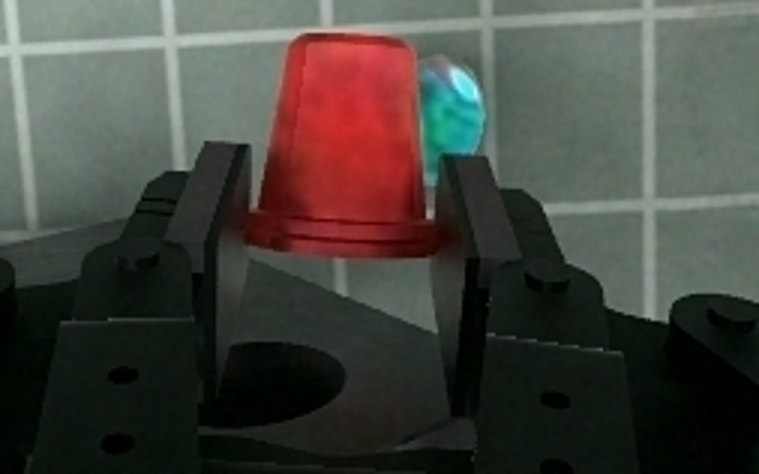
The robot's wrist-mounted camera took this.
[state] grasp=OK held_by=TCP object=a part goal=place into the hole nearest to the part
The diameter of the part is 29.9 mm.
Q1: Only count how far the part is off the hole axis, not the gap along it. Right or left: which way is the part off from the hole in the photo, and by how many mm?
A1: Right, 15.5 mm
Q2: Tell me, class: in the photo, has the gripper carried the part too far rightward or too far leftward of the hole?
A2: It has carried it too far rightward.
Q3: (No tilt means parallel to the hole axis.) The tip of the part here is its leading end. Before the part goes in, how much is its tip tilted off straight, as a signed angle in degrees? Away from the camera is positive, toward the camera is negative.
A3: -10.8°
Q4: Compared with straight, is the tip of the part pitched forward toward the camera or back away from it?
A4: The tip is pitched forward toward the camera.
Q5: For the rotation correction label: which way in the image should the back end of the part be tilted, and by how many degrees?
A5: Left, 7.2°
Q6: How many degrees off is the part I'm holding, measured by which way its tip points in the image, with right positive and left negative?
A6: -7.2°
